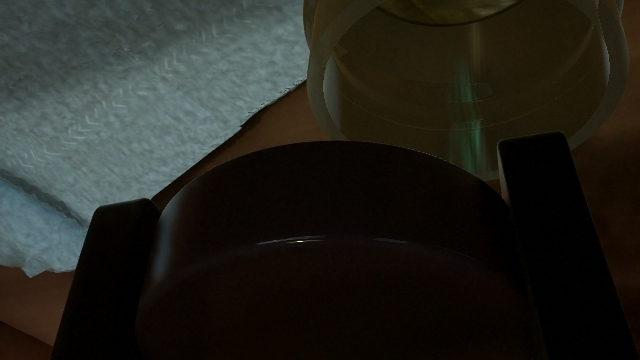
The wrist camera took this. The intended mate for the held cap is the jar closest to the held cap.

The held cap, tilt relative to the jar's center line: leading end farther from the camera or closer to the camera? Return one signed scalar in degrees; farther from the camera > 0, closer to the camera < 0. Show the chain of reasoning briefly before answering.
Leading end at [336, 265]
10 mm back along its center line: [336, 340]
If it were straight, that would be at [329, 343]
The difference has a component of 3.0 px closer to the camera
At about 3.45 px/mm, that's 3.0 / 3.45 = 0.9 mm
Its tail end leans asin(0.9 / 10) = 5° that way, so its leading end points farther from the camera
Answer: 5
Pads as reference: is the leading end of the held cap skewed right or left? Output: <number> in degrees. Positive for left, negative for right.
1
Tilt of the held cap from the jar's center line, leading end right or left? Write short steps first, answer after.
Leading end at [336, 265]
10 mm back along its center line: [336, 340]
If it were straight, that would be at [329, 343]
The difference has a component of 7.3 px right
At about 8.84 px/mm, that's 7.3 / 8.84 = 0.8 mm
Its tail end leans asin(0.8 / 10) = 5° that way, so its leading end points left
Answer: Left
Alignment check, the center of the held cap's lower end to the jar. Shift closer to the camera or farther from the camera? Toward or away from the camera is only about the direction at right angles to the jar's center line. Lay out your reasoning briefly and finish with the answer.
Leading end at [336, 265], jar at [460, 95]
Gap along the axis ≈ 18.9 mm
Pushed straight on, it lands at [347, 144]
Its miss has a component of 51.1 px farther from the camera
Scale that way ≈ 5.01 px/mm
Offset = 51.1 / 5.01 = 10.2 mm
Answer: Closer
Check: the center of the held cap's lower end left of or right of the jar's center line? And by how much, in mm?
14.6 mm left
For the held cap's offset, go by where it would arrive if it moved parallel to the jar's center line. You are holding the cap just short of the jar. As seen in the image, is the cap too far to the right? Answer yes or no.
No
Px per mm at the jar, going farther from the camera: 5.6
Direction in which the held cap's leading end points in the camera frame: [0.02, -0.75, 0.66]
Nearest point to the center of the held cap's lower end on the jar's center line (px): [466, 225]
